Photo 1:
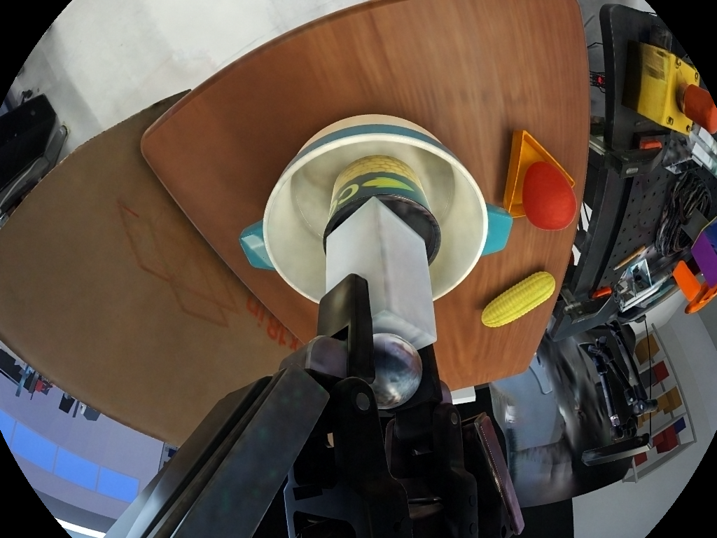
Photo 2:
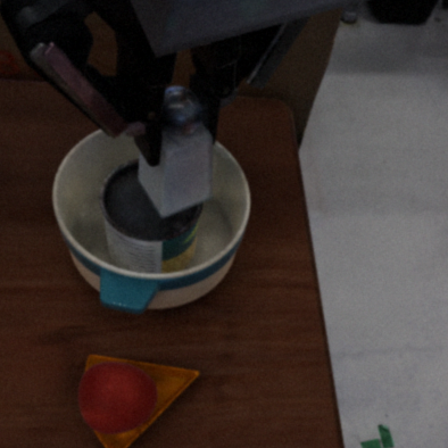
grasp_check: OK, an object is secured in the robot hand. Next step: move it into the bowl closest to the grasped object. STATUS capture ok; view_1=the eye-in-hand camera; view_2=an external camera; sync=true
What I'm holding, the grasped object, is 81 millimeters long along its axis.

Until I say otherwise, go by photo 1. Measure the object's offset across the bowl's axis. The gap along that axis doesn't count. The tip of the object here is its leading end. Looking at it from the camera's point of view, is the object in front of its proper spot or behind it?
front
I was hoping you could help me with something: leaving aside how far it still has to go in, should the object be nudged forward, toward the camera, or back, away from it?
back
